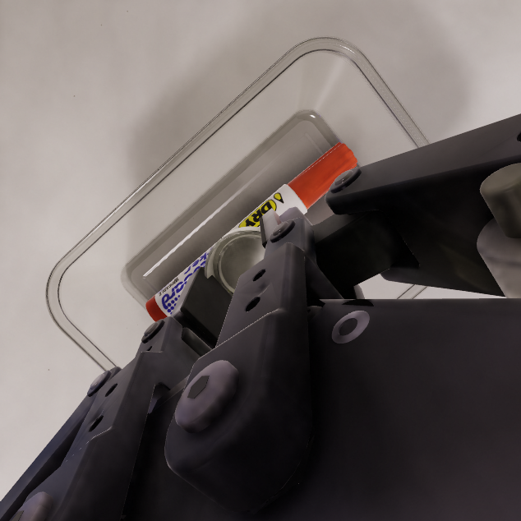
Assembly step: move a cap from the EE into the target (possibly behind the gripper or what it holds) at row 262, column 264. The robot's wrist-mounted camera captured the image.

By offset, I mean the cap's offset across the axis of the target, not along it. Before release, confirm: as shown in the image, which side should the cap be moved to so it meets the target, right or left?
Right
